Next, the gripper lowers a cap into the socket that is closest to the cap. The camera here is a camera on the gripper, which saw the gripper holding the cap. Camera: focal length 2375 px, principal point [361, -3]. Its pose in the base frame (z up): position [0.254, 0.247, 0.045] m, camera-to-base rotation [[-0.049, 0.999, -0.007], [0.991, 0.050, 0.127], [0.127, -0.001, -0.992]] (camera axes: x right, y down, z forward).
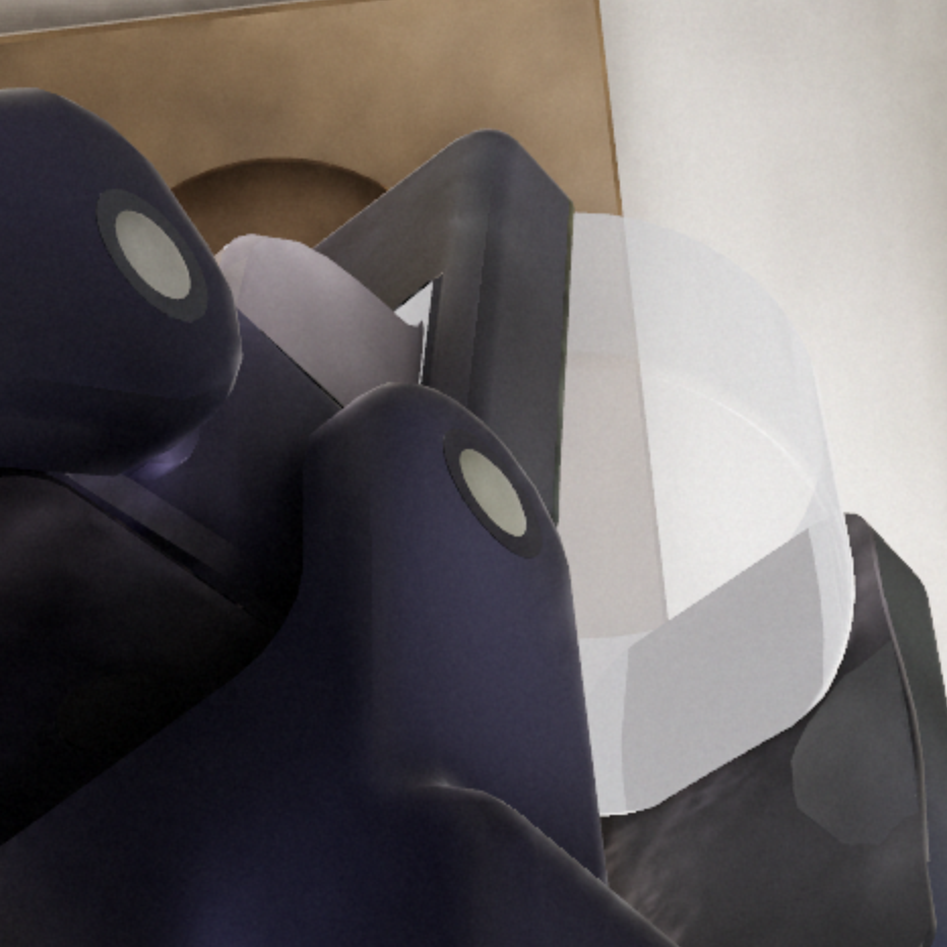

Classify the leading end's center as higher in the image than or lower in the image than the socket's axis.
Higher

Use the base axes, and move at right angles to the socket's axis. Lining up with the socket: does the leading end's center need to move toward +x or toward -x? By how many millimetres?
1.4 mm +x

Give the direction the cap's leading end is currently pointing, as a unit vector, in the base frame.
[-0.35, 0.19, -0.92]

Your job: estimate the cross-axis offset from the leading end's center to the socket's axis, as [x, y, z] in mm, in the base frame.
[1.4, -15.4, 0.0]

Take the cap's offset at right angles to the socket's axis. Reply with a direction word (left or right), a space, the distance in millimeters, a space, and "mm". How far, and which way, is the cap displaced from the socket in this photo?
right 15.5 mm

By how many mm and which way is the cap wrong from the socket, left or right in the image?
15.5 mm right

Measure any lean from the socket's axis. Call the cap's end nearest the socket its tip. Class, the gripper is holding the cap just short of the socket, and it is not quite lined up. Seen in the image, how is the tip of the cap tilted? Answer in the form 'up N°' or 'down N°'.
up 20°

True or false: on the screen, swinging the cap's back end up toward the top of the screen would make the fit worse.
False

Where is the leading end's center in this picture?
[579, 432]

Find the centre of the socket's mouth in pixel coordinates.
[278, 366]

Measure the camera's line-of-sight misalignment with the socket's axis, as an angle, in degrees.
10

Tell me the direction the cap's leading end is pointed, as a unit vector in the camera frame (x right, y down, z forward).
[0.09, -0.34, 0.94]

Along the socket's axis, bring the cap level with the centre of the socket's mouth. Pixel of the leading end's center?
[485, 354]

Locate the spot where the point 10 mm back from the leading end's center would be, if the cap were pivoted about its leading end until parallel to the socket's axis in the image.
[617, 464]

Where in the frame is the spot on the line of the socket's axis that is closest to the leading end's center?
[327, 448]
